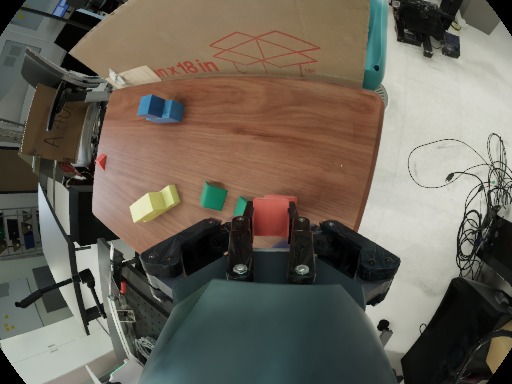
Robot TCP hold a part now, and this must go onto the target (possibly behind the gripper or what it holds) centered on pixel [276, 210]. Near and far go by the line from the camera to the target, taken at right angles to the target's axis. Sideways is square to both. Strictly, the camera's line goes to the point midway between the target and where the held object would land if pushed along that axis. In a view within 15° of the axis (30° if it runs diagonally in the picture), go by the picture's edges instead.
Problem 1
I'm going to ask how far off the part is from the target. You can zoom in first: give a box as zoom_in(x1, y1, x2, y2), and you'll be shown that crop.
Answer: zoom_in(240, 170, 340, 270)
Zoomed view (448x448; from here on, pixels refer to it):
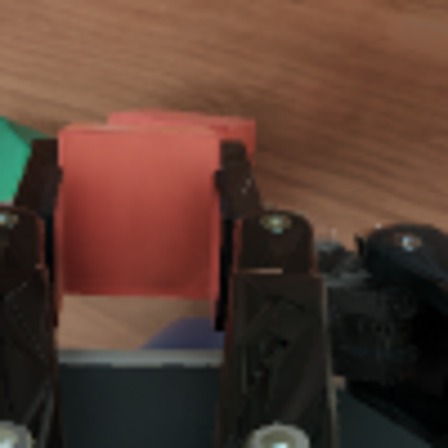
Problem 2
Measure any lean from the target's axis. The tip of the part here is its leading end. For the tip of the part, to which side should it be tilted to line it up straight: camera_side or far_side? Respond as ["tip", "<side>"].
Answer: ["tip", "camera_side"]
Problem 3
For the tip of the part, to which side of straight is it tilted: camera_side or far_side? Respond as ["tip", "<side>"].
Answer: ["tip", "far_side"]
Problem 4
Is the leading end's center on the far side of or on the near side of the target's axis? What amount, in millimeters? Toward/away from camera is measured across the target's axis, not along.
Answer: near side, 1.8 mm
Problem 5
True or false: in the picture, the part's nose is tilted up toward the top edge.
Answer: True
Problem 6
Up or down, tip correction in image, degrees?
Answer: Down 7.4°
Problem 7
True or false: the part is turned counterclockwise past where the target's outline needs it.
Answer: True
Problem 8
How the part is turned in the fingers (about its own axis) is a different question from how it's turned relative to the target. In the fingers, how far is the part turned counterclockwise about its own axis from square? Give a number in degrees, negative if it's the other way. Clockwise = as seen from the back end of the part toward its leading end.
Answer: -1.1
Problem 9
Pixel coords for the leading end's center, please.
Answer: [137, 195]
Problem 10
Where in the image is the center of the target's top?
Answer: [162, 183]
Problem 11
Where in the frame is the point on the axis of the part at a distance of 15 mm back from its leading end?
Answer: [138, 206]
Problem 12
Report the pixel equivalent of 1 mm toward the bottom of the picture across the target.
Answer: 4.3
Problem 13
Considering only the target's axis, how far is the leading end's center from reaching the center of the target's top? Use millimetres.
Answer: Unclear at this size: probably 4 to 27 mm. A closer look would help.
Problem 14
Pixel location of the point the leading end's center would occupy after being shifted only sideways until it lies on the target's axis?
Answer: [128, 195]
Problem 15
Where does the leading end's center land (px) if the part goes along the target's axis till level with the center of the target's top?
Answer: [170, 183]
